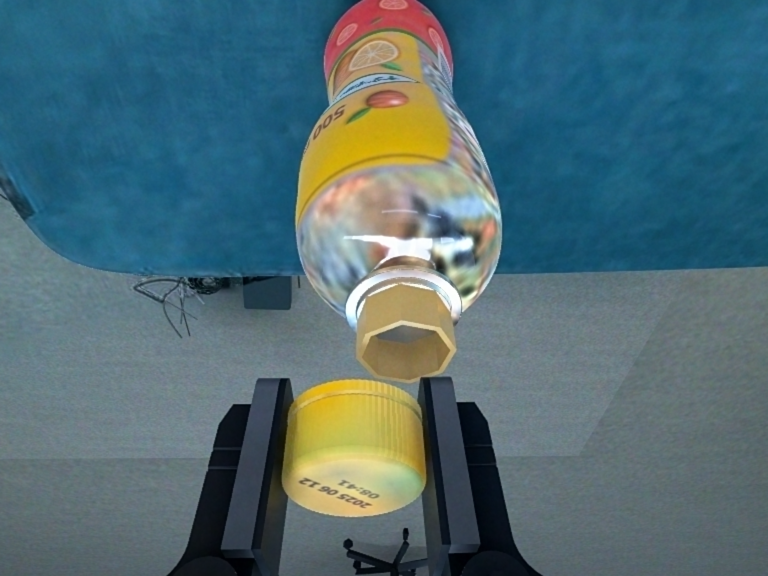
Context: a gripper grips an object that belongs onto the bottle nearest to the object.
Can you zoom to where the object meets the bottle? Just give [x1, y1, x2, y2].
[170, 240, 490, 560]
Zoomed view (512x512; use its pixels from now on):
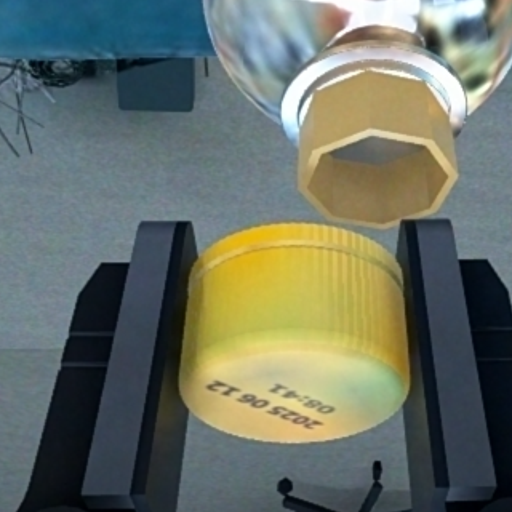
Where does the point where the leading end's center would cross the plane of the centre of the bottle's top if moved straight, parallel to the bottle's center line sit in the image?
(300,191)
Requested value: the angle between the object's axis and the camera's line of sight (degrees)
58.5°
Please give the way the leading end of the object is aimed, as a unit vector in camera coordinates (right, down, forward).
[-0.03, -0.69, 0.72]
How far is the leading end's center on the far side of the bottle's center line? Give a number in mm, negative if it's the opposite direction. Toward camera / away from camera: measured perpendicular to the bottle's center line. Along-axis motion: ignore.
+2
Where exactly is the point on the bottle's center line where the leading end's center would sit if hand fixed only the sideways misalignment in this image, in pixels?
(383,276)
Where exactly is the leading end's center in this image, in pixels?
(297,285)
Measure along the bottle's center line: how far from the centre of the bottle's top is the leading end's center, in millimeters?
17 mm
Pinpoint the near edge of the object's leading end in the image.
(291,221)
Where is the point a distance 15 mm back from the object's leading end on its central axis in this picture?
(295,386)
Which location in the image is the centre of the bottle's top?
(377,182)
